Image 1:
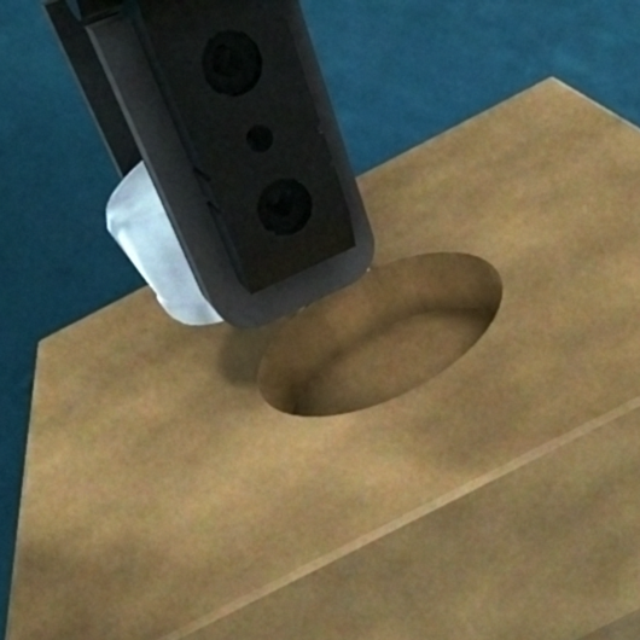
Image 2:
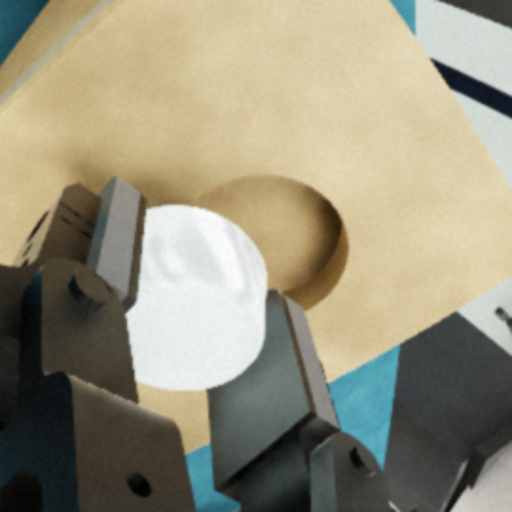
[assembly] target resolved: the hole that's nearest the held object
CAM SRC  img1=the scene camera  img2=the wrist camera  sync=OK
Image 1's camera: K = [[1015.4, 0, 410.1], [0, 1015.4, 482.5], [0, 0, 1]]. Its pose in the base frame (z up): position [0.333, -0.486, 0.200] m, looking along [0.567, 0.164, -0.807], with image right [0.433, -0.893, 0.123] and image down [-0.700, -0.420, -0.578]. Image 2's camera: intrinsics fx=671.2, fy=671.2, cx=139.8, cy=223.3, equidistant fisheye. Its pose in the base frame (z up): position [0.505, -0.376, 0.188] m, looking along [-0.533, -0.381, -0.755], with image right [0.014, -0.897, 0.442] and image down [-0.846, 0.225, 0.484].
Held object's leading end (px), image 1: (263, 252)
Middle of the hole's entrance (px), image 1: (376, 329)
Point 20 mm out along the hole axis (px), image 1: (314, 204)
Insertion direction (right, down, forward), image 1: [0.38, 0.71, 0.59]
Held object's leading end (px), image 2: (182, 273)
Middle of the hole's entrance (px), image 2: (260, 254)
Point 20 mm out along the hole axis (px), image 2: (263, 315)
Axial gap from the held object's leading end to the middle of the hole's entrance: 12.5 mm
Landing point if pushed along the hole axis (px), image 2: (186, 238)
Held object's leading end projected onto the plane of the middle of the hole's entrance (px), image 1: (301, 322)
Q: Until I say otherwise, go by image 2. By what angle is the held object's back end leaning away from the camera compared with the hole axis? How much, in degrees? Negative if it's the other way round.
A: 3
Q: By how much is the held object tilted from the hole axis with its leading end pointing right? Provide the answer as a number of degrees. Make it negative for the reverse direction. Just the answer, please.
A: 4
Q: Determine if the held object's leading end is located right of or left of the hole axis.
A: Left
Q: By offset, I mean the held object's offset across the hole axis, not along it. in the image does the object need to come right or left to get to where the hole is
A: right
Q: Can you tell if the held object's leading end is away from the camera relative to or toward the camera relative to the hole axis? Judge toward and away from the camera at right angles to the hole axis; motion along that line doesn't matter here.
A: Toward
